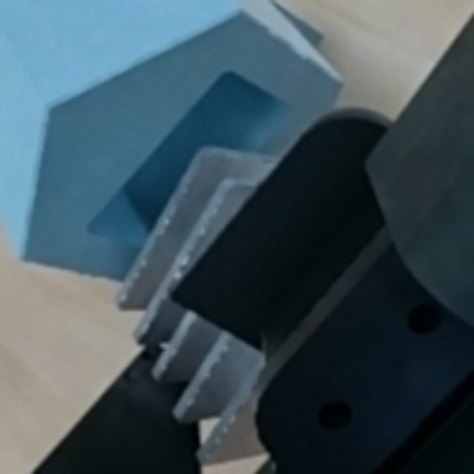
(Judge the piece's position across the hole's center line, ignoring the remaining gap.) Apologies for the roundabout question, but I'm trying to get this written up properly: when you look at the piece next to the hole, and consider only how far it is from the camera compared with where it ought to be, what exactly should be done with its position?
Move it closer to the camera
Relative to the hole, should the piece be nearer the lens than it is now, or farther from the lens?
Nearer
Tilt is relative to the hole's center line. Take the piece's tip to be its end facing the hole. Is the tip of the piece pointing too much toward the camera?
No
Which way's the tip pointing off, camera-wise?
Away from the camera.
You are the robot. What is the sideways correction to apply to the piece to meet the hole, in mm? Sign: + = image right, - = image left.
+6.2 mm
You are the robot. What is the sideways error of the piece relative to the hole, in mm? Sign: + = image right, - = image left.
-6.2 mm
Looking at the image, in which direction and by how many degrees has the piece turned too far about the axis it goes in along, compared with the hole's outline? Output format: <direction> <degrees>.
counterclockwise 14
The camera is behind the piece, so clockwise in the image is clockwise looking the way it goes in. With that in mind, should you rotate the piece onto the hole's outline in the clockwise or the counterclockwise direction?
Rotate it in the clockwise direction.
